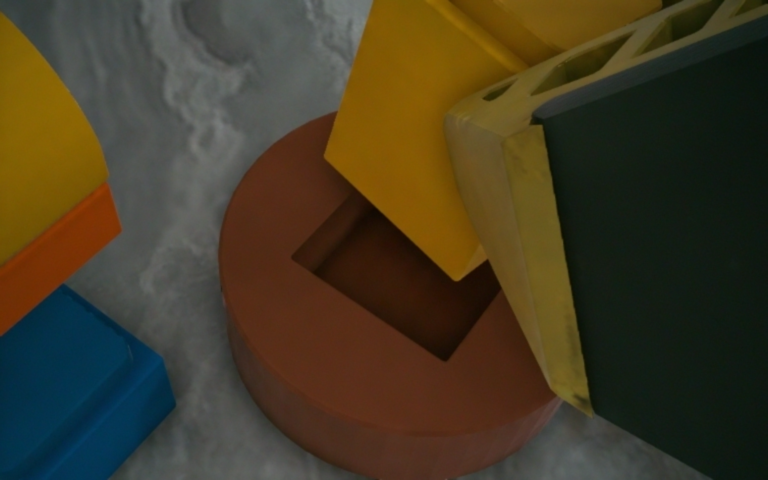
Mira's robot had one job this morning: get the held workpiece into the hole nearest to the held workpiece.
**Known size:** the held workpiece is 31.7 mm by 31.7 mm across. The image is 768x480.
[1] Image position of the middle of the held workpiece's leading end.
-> (447, 179)
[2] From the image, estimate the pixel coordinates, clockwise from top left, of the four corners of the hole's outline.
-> (396, 146), (542, 234), (445, 363), (289, 257)
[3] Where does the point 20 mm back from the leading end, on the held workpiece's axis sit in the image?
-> (488, 95)
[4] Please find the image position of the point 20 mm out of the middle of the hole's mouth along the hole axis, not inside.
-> (434, 176)
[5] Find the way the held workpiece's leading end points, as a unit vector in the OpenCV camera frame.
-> [-0.27, 0.61, 0.75]
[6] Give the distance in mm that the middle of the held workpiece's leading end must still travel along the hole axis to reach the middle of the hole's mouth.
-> 9 mm
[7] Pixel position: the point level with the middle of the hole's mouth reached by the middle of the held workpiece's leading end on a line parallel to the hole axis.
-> (440, 208)
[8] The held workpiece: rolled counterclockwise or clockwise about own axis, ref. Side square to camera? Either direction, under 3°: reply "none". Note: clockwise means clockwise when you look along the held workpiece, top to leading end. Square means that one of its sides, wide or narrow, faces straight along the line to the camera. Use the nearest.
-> Clockwise
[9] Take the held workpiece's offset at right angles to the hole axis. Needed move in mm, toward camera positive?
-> 9 mm
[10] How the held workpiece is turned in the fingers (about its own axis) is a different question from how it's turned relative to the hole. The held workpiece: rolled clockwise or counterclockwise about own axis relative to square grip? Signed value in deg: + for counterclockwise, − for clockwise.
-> -9
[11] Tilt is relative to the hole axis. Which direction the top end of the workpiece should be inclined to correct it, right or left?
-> It should be inclined to the left.
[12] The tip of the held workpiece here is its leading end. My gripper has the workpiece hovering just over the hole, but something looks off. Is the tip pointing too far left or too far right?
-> Too far left.
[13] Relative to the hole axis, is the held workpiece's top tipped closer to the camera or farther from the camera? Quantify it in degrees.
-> 7° farther
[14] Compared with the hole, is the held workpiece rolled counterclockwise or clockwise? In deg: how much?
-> 10° clockwise
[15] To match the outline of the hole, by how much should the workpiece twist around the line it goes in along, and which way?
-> Anticlockwise, 10°.
